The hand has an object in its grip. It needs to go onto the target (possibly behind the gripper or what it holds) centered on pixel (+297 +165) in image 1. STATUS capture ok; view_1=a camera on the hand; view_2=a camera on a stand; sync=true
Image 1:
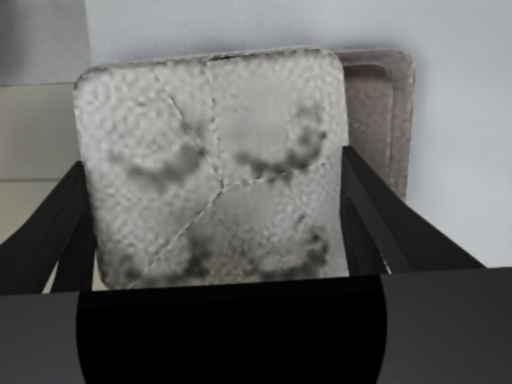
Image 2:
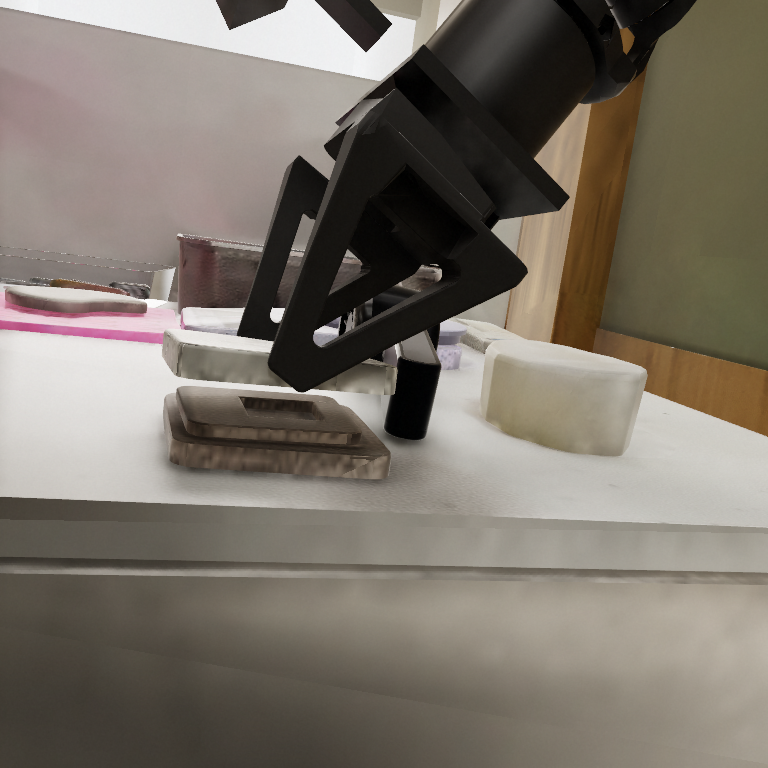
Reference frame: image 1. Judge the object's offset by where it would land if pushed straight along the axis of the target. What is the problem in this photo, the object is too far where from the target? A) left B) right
A
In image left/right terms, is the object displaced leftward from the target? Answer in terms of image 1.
Yes
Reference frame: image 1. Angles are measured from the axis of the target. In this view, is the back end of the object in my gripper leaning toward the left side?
No
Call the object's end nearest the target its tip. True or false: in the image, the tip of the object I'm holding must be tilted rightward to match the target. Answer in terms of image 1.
True
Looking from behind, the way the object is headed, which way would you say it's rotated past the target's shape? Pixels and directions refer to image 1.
Counterclockwise.
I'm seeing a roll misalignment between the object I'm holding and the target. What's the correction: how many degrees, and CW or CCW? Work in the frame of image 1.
4° CW
